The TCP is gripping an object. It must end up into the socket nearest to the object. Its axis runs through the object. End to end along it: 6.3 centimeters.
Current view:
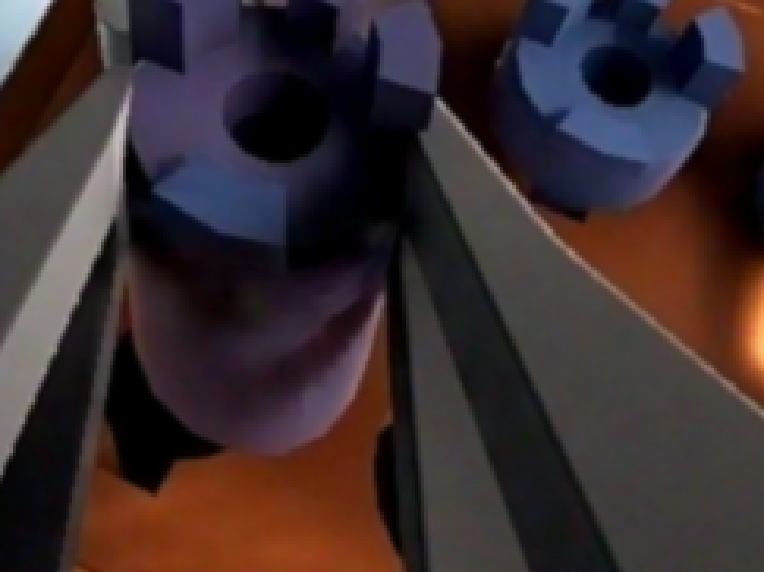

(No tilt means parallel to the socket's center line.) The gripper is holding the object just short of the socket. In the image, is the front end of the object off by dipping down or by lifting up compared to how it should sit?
down
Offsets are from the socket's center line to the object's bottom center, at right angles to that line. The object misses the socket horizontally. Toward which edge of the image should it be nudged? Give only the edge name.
left
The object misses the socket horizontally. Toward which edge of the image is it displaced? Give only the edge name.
right
